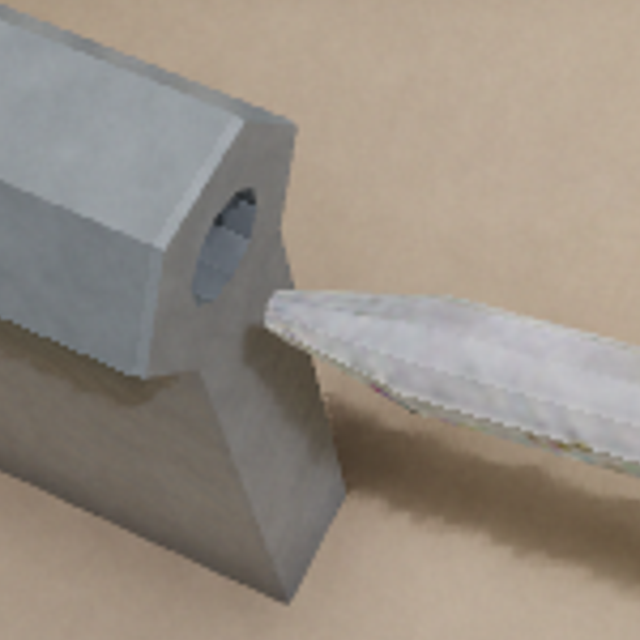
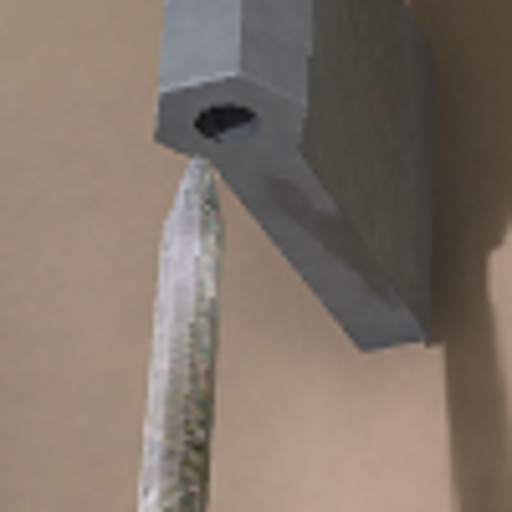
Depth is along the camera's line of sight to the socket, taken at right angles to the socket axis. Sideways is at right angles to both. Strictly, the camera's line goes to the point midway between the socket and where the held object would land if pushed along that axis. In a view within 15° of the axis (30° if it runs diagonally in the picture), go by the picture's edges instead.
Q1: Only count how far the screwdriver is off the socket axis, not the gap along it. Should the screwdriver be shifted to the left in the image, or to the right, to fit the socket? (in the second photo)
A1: It should be shifted to the right.
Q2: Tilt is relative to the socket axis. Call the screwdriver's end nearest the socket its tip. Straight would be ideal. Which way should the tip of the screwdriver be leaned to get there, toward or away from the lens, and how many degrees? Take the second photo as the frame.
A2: Toward the lens, 9°
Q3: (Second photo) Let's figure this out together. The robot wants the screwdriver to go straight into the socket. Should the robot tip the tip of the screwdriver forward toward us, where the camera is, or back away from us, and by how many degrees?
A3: Forward toward us, 9 degrees.
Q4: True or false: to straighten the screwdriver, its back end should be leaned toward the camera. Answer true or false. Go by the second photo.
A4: false
